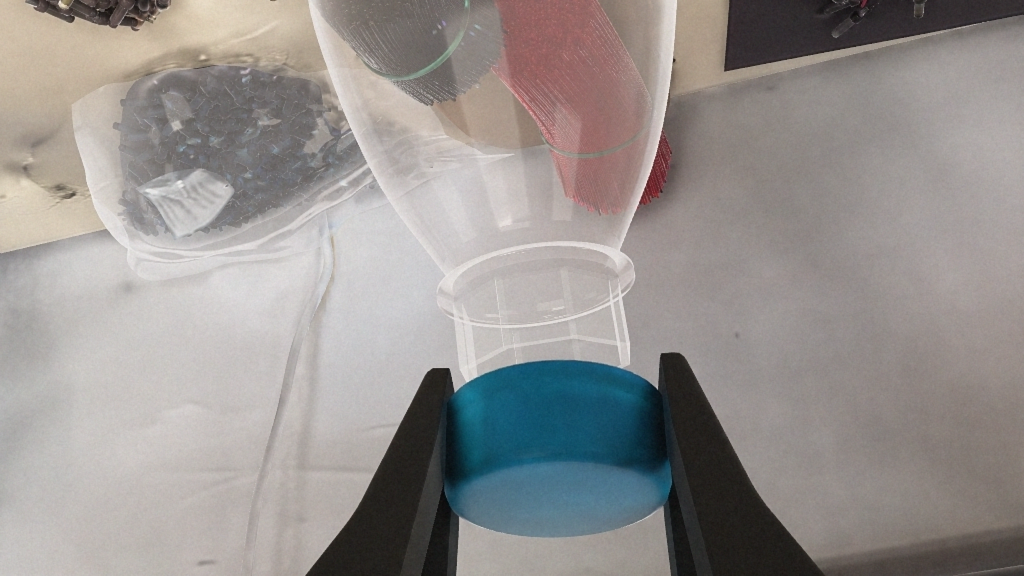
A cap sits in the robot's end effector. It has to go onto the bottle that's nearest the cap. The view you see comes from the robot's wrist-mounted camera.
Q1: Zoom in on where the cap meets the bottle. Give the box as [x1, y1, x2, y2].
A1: [370, 186, 760, 576]
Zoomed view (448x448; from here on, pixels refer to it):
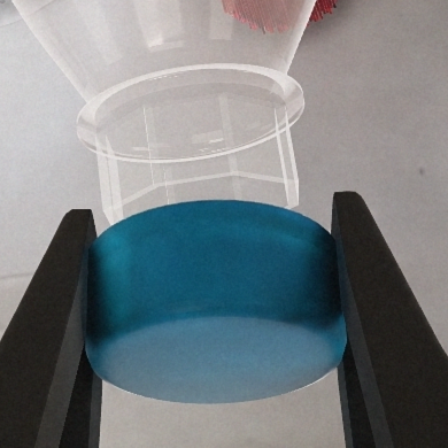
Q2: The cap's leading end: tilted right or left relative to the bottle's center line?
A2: right
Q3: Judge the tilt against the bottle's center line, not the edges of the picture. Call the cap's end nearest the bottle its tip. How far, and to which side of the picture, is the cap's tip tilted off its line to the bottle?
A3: 5° to the right
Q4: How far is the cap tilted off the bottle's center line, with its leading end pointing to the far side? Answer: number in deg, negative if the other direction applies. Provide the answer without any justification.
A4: 11
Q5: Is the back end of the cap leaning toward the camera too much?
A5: Yes
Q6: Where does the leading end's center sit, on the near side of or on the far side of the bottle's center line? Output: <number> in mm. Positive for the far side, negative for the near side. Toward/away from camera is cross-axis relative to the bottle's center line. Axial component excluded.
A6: 0.1
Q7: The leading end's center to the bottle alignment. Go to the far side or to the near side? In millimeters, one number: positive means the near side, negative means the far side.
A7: 0.1
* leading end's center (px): (212, 258)
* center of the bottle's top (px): (203, 207)
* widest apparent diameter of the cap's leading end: 253 px
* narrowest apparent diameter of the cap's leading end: 112 px
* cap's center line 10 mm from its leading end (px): (215, 331)
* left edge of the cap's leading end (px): (87, 266)
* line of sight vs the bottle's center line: 73°
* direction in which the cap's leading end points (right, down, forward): [-0.02, -0.84, 0.54]
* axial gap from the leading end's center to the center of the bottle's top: 7.0 mm
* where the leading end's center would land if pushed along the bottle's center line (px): (204, 207)
